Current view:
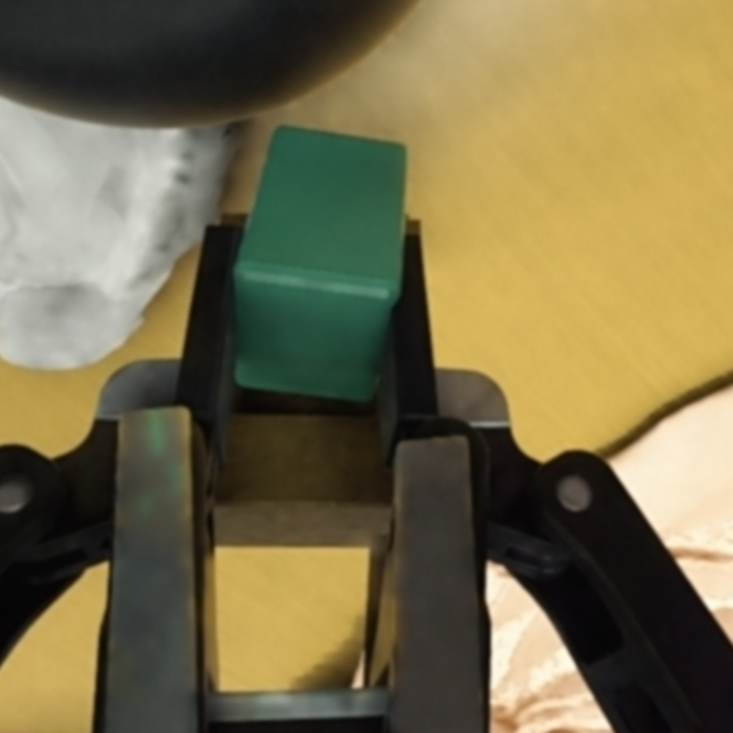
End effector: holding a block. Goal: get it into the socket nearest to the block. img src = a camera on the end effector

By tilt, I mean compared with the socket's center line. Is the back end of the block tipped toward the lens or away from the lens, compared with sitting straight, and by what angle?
Away from the lens, 4°
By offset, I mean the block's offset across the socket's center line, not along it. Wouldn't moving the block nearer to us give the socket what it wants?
No
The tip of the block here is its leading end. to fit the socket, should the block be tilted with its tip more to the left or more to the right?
right
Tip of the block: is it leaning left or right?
Left.
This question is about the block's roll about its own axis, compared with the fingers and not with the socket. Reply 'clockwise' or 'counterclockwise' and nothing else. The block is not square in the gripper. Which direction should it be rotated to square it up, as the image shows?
counterclockwise
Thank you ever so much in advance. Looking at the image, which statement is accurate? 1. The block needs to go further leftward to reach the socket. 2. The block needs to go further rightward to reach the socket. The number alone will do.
1
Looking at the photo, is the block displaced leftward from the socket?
No
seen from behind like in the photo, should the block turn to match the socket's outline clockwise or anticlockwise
anticlockwise
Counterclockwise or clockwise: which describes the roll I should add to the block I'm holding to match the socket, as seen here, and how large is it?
Counterclockwise, 4°.
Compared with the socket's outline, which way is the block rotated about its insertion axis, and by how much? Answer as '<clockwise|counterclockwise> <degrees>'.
clockwise 4
